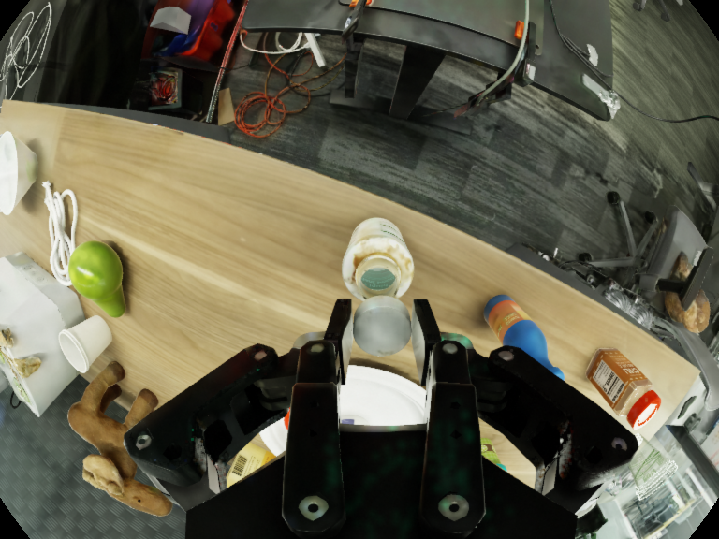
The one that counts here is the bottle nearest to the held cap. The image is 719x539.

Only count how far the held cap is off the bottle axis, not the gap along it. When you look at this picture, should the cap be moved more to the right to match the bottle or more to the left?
left
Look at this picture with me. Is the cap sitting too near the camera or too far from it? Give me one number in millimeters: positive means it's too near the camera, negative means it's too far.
-12.0 mm
